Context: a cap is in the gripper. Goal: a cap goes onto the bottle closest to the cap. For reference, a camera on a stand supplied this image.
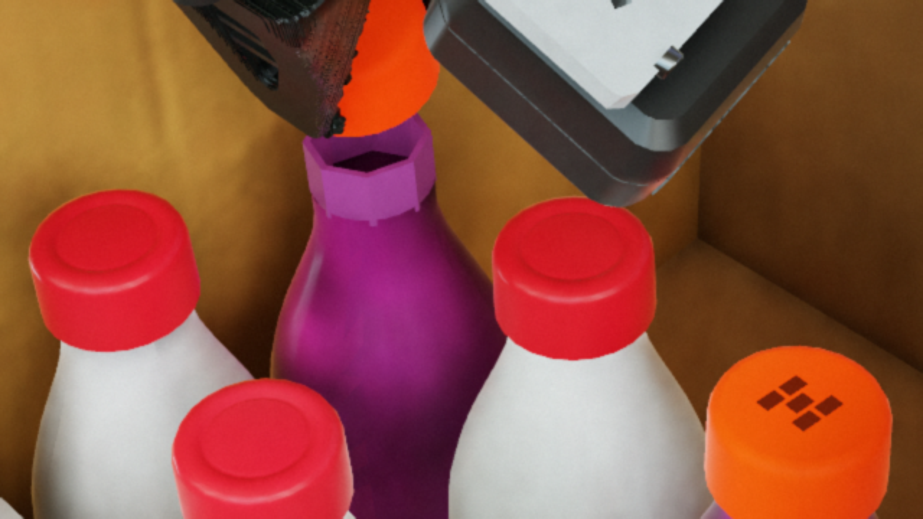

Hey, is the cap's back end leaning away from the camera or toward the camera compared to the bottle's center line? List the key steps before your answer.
Lower end at (361,75)
10 mm back along its center line: (351,40)
If it were straight, that would be at (355,32)
The difference has a component of 6.4 px toward the camera
At about 3.12 px/mm, that's 6.4 / 3.12 = 2.1 mm
Its back end leans asin(2.1 / 10) = 12° that way, so its lower end points away from the camera
Answer: Toward

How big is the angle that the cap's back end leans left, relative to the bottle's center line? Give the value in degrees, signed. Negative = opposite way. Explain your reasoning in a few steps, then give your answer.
Lower end at (361,75)
10 mm back along its center line: (351,40)
If it were straight, that would be at (355,32)
The difference has a component of 5.7 px left
At about 5.37 px/mm, that's 5.7 / 5.37 = 1.1 mm
Its back end leans asin(1.1 / 10) = 6° that way, so its lower end points right
Answer: 6

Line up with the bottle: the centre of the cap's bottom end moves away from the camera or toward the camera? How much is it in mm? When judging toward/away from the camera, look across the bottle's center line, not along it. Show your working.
Lower end at (361,75), bottle at (367,136)
Gap along the axis ≈ 12.9 mm
Pushed straight on, it lands at (367,128)
Its miss has a component of 8.3 px away from the camera
Scale that way ≈ 3.18 px/mm
Offset = 8.3 / 3.18 = 2.6 mm
Answer: Toward, 2.6 mm
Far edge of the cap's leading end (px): (352,17)
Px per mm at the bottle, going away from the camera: 3.2
